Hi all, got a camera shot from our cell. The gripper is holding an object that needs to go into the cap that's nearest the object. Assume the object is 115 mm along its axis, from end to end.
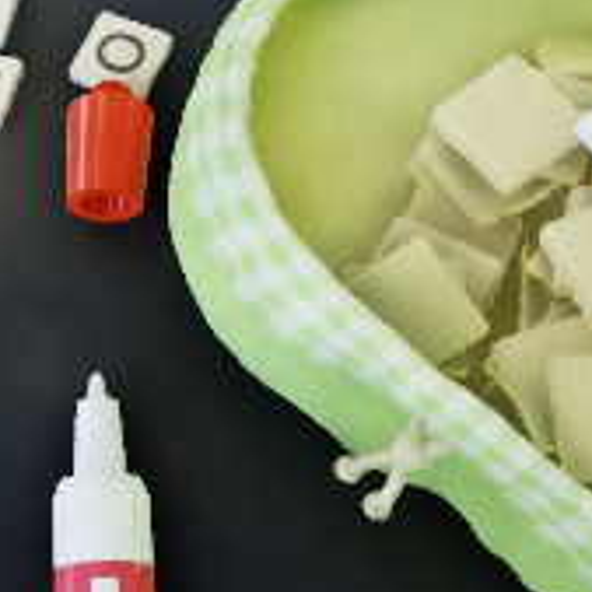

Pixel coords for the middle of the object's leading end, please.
[96, 374]
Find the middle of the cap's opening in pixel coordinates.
[104, 205]
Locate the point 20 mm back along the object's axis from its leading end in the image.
[100, 471]
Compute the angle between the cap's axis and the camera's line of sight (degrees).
64
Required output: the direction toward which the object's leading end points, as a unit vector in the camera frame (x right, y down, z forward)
[-0.03, -0.91, 0.42]
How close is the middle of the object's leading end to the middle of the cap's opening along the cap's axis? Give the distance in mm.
36.9 mm
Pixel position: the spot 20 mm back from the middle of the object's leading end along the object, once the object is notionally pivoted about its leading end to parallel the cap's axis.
[90, 474]
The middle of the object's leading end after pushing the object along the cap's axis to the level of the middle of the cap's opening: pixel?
[106, 207]
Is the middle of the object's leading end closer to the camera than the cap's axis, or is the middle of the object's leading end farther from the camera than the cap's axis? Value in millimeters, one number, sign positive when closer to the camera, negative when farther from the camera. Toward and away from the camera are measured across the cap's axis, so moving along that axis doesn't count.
-0.6
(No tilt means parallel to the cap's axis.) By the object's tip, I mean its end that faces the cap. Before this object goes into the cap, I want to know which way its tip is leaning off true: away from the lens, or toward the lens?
Away from the lens
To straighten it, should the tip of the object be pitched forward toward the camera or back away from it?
The tip should be pitched forward toward the camera.
